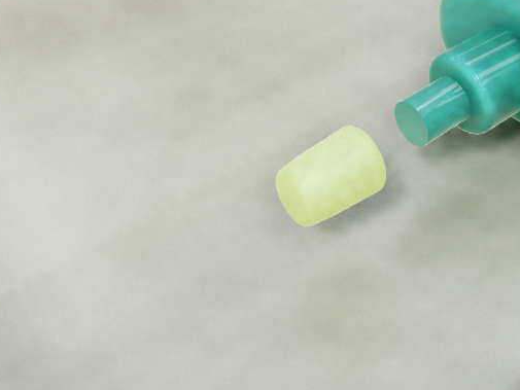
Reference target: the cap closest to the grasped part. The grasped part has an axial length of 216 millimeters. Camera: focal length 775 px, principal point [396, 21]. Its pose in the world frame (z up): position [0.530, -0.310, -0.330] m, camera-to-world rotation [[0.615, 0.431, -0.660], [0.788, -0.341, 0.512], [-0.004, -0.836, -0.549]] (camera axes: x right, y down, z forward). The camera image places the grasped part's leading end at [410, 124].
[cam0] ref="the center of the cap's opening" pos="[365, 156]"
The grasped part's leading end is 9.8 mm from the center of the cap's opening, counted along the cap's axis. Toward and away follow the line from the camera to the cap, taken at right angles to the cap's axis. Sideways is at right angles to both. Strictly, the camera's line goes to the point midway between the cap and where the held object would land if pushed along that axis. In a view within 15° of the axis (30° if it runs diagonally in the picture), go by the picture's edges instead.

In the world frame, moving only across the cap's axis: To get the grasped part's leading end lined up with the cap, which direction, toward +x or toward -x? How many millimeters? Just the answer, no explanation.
0.3 mm -x

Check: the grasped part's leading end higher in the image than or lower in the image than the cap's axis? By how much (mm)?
0.8 mm higher

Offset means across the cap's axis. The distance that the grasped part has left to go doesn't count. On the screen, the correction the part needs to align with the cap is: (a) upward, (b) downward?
(b) downward

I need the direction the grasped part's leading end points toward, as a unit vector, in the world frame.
[0.06, -1.00, -0.01]

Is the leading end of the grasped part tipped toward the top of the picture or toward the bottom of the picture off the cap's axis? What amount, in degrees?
1° down

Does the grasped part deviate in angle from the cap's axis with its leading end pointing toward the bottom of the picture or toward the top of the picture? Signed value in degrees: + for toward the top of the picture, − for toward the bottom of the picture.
-1

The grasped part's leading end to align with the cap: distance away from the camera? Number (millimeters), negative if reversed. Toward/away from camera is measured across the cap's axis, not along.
1.5

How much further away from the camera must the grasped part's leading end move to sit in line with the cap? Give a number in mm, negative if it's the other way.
1.5

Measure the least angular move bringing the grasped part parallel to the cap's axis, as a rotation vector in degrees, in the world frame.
[-1, 0, 0]

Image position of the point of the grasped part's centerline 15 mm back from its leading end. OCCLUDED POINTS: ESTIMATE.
[472, 87]

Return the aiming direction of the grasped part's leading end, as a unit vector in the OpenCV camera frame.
[-0.75, 0.37, -0.54]

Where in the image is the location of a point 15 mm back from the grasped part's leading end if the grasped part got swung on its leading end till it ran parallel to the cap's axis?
[472, 88]

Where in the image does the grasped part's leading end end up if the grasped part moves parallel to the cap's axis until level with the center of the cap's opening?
[366, 149]
